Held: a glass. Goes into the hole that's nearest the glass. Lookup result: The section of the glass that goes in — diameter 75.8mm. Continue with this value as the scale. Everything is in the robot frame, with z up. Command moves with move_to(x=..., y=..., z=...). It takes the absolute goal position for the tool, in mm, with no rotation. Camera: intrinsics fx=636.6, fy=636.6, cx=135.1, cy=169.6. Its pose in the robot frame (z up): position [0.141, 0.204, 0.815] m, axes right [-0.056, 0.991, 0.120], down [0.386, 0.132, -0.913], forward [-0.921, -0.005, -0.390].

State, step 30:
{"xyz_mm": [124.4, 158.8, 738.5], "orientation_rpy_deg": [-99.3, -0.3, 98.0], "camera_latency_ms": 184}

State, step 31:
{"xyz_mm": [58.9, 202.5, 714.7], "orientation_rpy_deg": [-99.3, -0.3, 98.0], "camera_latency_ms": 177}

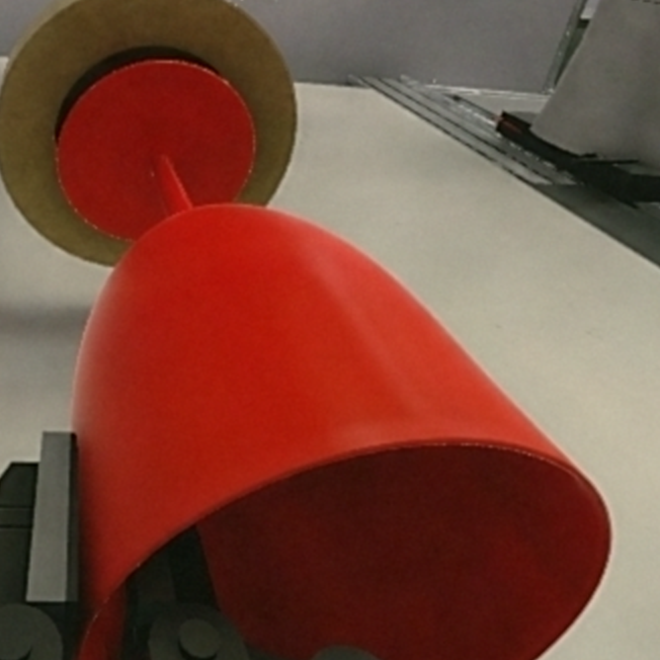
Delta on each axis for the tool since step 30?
[-65.5, 43.7, -23.8]
